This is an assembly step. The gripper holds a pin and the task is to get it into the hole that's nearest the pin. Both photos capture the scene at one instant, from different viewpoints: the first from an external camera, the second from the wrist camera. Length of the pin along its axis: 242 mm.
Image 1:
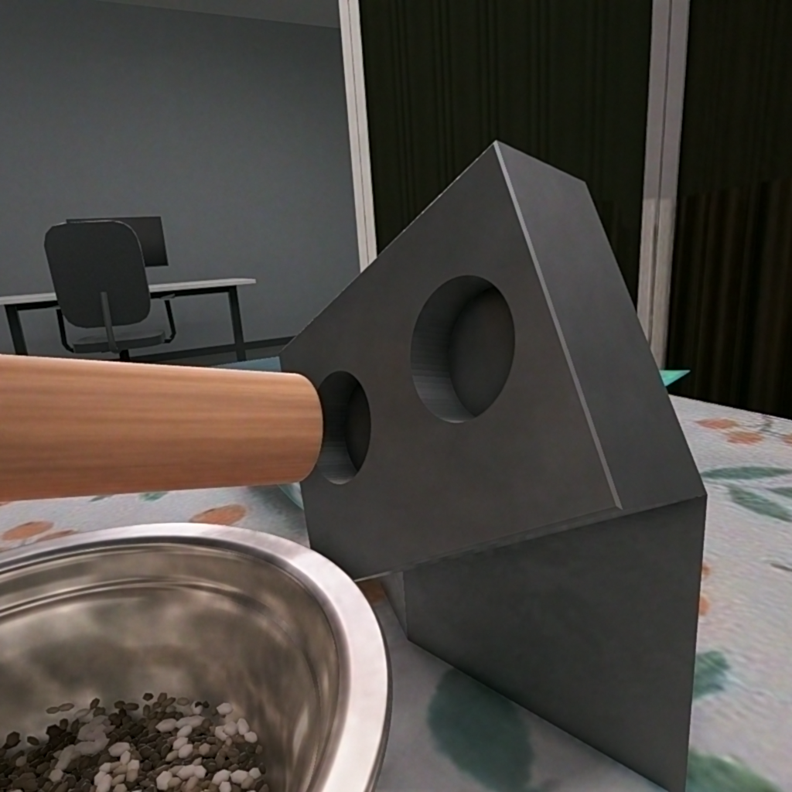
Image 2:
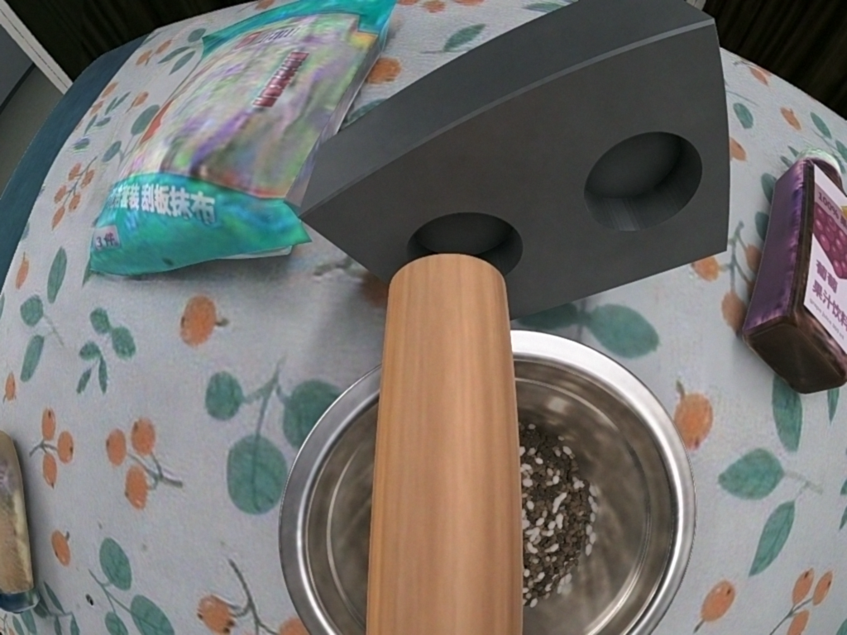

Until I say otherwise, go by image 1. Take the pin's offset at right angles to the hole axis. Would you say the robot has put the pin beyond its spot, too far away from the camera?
Yes
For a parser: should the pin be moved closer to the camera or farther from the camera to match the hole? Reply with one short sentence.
It should be moved closer to the camera.
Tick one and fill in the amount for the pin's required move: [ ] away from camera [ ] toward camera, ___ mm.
Toward camera, 4.6 mm
